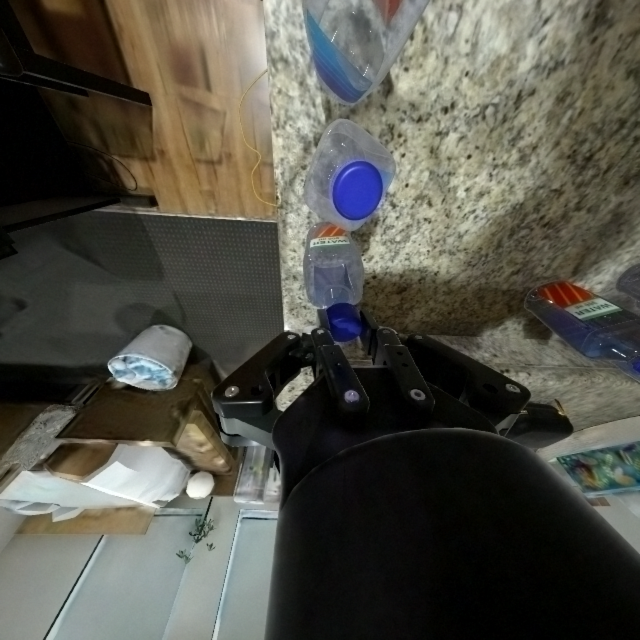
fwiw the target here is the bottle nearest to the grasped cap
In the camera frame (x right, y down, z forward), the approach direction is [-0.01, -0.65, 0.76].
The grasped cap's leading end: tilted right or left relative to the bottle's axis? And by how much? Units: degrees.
1° left
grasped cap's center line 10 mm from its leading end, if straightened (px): [342, 323]
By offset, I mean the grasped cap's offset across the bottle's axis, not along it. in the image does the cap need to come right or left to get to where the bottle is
left
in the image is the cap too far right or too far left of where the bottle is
too far right
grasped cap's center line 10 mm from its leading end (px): [342, 324]
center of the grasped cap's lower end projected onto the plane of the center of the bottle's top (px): [340, 308]
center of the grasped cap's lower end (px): [341, 316]
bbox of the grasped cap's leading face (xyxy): [323, 302, 359, 328]
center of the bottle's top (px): [337, 308]
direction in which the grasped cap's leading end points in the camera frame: [-0.04, -0.69, 0.72]
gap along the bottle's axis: 11.8 mm
